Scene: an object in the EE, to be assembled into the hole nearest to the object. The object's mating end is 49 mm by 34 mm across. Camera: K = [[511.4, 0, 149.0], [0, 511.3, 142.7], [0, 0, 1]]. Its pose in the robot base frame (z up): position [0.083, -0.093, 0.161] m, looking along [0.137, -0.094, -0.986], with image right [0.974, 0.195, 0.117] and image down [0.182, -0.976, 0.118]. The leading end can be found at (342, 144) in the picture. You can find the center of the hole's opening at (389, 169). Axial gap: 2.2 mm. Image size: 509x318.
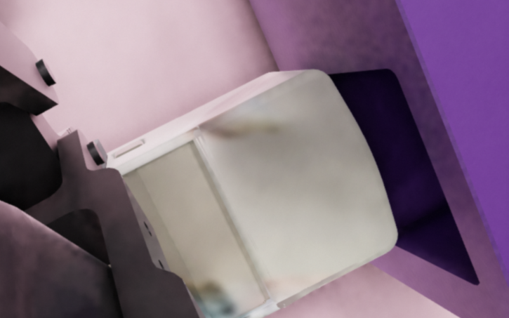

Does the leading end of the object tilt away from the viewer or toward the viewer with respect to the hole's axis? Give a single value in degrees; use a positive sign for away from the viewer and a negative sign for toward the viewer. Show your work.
If it were straight, the object would be seen about 68° from end-on
It's seen about 71° from end-on
Its tail end leans 71 - 68 = 3° away from the viewer, so its leading end points toward the viewer
=> -3
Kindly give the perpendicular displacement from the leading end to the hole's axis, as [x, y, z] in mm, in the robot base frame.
[3.5, -4.7, 14.6]
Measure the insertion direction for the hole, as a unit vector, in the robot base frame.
[0.80, 0.60, 0.00]
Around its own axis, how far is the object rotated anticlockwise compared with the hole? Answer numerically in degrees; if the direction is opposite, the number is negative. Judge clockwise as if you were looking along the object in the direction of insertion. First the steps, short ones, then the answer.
Across its leading end, its midline runs from (316, 84) to (368, 202)
Matched to the hole, that would run from (315, 84) to (368, 202)
So it's rolled about 1° clockwise
=> -1
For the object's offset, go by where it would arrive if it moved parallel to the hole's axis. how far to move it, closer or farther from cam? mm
closer, 11.5 mm
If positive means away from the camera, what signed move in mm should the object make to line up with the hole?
-11.5 mm
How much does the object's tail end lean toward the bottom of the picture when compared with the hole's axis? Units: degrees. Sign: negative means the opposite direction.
0
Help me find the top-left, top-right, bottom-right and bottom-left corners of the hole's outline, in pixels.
(316, 75), (393, 67), (482, 288), (386, 240)
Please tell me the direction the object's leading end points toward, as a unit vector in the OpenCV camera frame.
[0.89, -0.45, 0.02]
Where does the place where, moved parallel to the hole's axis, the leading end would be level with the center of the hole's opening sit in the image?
(349, 140)
